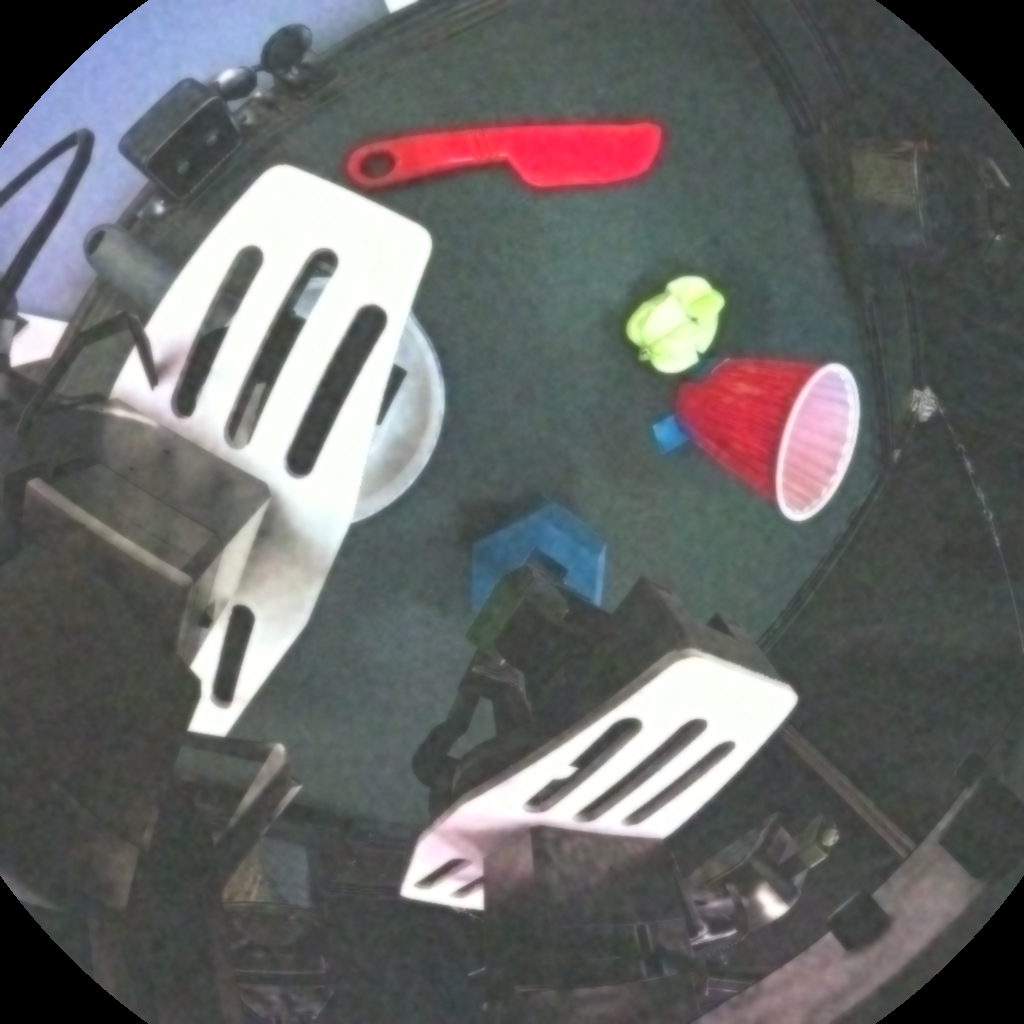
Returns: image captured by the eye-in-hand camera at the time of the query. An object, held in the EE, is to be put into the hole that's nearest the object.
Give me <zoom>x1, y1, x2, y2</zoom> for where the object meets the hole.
<zoom>440, 490, 610, 660</zoom>
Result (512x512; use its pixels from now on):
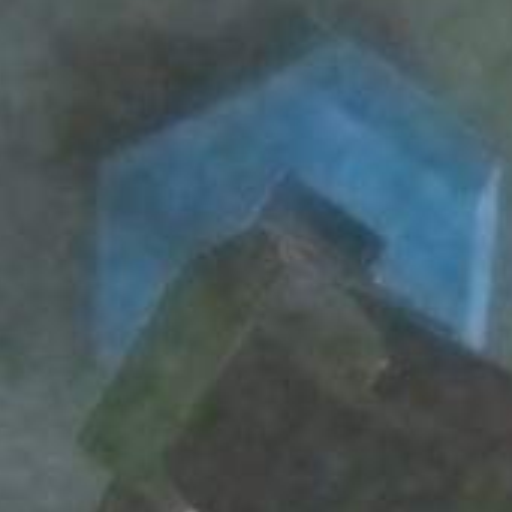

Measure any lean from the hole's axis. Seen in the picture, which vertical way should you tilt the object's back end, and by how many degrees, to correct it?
Down, 2°

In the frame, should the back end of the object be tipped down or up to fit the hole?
down

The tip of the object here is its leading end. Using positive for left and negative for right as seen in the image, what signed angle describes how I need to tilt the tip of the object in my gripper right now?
7°

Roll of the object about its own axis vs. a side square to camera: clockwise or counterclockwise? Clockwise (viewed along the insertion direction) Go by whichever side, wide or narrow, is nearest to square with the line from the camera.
Counterclockwise

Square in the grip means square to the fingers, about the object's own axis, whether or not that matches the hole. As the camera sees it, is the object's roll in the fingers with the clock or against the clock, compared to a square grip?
against the clock

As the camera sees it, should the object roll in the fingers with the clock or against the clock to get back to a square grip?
with the clock

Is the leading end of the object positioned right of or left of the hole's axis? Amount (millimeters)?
Right, 4 mm

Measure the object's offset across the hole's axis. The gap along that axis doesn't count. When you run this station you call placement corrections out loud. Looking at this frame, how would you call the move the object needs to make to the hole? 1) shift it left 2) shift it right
1

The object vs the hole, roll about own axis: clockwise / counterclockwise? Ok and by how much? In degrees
Counterclockwise, 3°

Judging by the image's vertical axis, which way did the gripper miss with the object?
Down

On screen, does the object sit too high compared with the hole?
No
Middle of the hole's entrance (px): (274, 291)
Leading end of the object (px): (275, 327)
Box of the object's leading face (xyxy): [174, 200, 386, 447]
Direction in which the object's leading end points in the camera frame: [0.42, -0.10, 0.90]
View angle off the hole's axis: 24°
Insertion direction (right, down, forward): [0.31, -0.14, 0.94]
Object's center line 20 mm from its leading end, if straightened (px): (241, 370)
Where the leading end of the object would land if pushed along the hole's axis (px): (297, 300)
